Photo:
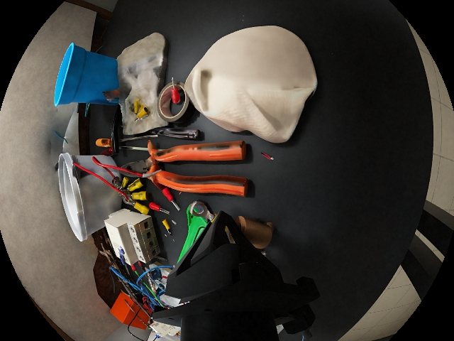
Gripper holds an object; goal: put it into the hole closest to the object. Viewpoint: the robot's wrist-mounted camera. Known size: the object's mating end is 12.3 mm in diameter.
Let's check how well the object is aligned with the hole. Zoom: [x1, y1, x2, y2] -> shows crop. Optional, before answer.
[150, 190, 250, 290]
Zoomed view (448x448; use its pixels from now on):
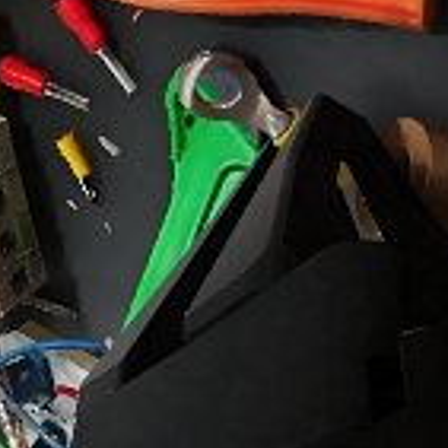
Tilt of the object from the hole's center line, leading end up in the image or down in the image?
down
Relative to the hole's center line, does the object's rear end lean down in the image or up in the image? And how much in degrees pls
up, 9 degrees
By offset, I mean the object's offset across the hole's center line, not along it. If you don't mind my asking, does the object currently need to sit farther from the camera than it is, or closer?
closer
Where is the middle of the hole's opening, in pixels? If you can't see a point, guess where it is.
(390, 176)
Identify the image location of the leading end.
(351, 162)
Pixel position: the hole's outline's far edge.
(373, 171)
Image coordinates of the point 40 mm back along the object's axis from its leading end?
(202, 78)
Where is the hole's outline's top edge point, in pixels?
(400, 144)
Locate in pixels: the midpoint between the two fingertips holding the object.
(318, 126)
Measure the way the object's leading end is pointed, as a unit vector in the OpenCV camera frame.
[0.76, 0.56, 0.32]
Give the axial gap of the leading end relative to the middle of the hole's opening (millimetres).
9.4 mm
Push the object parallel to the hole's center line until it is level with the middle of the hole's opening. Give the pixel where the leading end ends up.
(384, 172)
